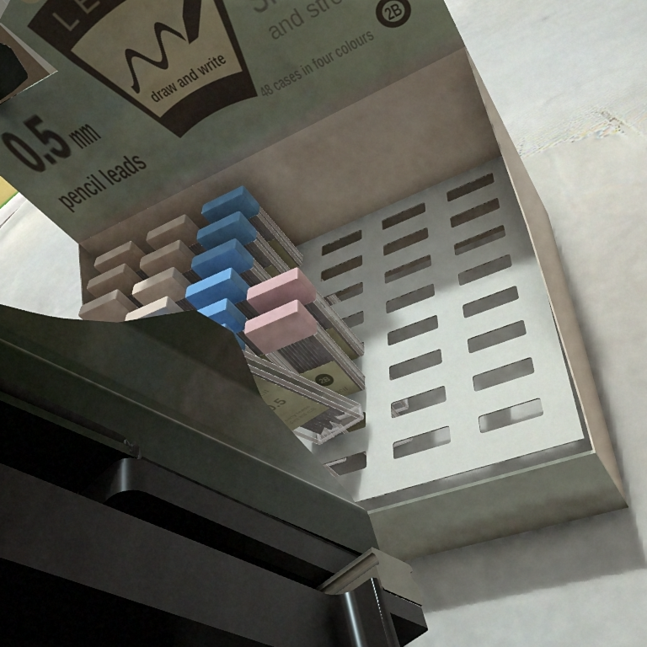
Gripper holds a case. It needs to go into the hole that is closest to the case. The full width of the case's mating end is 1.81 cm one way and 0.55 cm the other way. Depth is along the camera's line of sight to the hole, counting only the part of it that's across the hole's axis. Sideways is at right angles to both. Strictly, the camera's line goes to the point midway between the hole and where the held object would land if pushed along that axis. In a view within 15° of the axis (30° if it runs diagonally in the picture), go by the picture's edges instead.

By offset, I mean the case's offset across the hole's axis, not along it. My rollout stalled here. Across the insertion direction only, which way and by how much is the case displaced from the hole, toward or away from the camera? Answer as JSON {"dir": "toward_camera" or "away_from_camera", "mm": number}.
{"dir": "toward_camera", "mm": 2.4}

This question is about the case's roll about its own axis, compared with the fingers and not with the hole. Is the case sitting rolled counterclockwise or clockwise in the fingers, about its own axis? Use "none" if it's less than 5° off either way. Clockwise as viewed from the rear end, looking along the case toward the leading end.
Clockwise

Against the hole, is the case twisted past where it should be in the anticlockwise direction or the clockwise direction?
anticlockwise

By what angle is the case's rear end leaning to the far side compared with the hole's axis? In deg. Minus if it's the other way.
-4.6

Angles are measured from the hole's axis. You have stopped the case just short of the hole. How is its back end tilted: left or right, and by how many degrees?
Left, 15.0°

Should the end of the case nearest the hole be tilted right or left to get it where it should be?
left

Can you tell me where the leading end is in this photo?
(340, 424)

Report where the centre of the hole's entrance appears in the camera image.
(340, 427)

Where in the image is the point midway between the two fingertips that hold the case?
(155, 341)

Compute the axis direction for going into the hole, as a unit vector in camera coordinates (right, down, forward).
[0.51, 0.59, 0.63]

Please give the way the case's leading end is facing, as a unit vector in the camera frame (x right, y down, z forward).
[0.64, 0.35, 0.68]

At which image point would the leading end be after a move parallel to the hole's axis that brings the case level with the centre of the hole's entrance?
(345, 430)

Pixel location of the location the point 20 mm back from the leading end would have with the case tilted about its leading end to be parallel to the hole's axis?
(305, 389)
